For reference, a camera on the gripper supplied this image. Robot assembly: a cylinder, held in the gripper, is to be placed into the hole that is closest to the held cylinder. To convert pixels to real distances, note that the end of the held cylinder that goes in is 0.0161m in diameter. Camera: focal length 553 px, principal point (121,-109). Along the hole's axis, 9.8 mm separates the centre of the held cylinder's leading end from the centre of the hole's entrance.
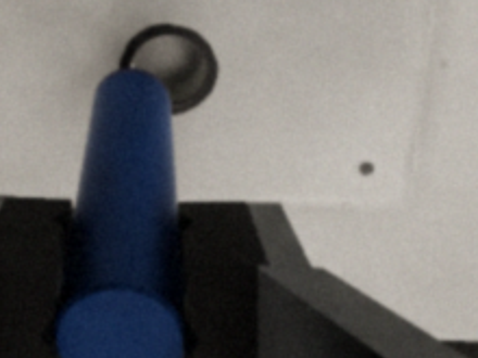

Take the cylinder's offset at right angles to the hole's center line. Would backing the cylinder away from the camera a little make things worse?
Yes
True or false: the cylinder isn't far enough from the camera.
False
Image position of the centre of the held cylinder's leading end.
(132,102)
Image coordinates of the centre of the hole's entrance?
(168,70)
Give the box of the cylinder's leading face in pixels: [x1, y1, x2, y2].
[93, 66, 170, 136]
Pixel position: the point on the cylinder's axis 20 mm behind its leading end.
(128,167)
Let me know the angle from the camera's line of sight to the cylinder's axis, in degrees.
32 deg
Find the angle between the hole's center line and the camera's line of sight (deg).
29 deg
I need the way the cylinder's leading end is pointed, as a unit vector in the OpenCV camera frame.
[0.05, -0.19, 0.98]
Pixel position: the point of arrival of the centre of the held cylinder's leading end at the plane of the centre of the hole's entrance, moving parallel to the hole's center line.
(133,77)
